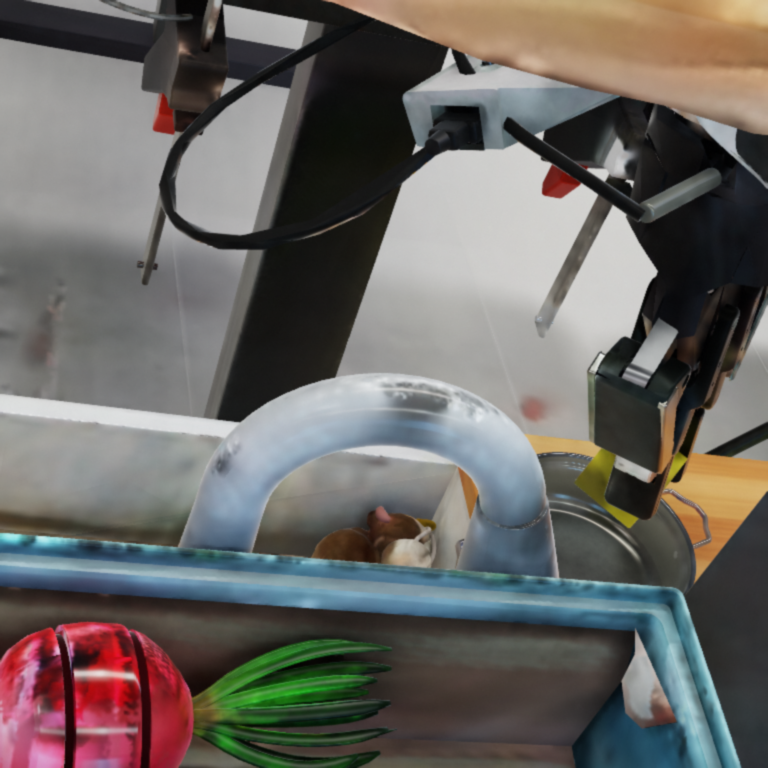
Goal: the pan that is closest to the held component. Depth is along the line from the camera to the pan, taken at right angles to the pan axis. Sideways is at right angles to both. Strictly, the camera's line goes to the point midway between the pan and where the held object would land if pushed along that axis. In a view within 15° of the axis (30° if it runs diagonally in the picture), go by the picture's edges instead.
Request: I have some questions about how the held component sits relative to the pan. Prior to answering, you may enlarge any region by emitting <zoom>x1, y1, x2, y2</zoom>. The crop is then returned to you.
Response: <zoom>360, 360, 760, 760</zoom>
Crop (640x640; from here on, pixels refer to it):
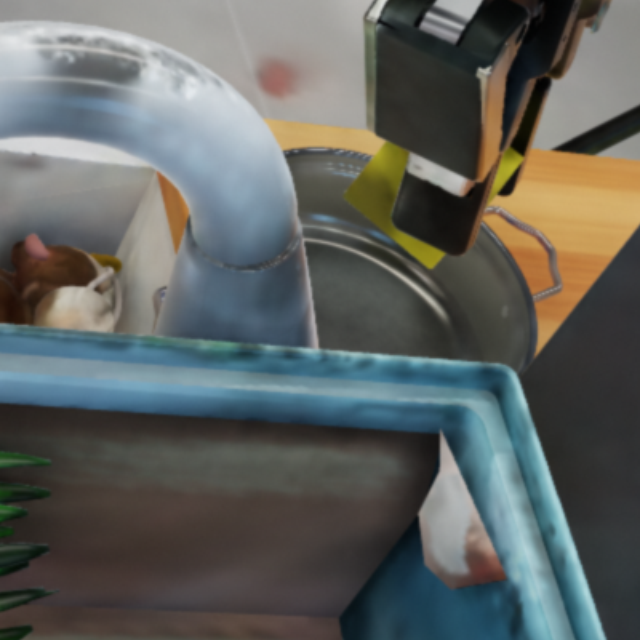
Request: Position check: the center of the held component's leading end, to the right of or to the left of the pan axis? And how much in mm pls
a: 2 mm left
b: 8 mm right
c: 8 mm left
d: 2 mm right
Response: a
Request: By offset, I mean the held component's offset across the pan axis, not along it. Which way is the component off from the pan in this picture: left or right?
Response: left
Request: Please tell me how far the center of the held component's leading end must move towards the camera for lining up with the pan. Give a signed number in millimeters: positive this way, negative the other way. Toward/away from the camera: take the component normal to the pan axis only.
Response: -8
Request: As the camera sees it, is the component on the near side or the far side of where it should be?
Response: the near side
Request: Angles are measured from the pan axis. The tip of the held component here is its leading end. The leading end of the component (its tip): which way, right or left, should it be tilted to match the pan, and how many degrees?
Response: Right, 7.3°
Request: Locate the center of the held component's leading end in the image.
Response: (406, 208)
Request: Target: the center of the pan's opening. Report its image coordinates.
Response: (376, 275)
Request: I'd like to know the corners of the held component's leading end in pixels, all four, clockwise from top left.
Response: (383, 147), (470, 218), (429, 271), (340, 197)
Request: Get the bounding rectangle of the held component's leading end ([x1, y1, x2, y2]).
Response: [340, 147, 470, 271]
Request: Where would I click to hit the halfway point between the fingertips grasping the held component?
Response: (448, 202)
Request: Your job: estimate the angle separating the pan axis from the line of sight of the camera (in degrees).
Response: 48.2
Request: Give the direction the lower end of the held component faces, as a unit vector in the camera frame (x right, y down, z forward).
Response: [-0.39, 0.64, 0.67]
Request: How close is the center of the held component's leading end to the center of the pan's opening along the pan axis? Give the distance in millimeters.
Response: 34 mm
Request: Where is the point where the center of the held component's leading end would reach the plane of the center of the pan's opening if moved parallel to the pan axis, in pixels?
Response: (359, 286)
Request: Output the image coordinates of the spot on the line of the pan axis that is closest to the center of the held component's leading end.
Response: (423, 196)
